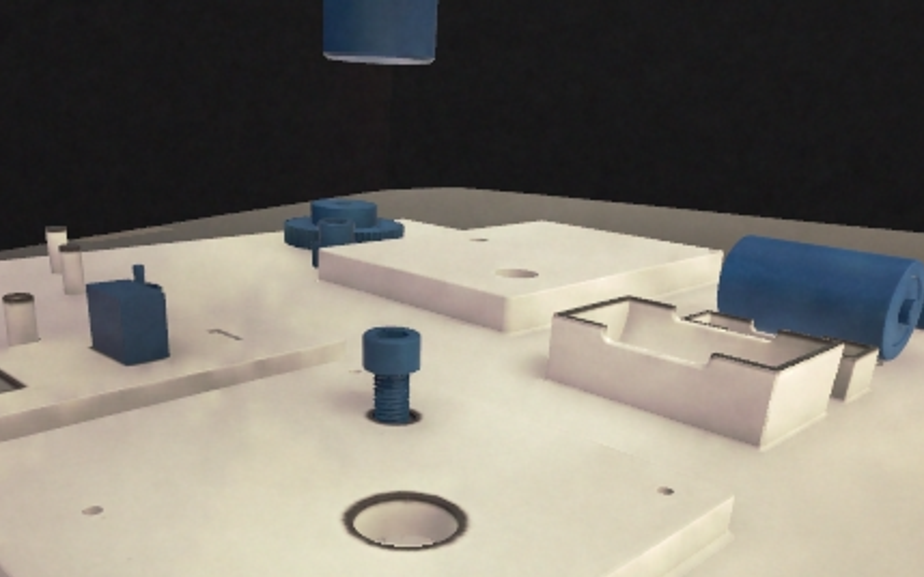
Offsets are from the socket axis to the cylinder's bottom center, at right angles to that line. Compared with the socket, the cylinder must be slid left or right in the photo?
Right
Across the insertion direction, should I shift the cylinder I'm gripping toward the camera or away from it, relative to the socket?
I should shift it toward the camera.
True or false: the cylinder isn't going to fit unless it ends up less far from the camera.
True
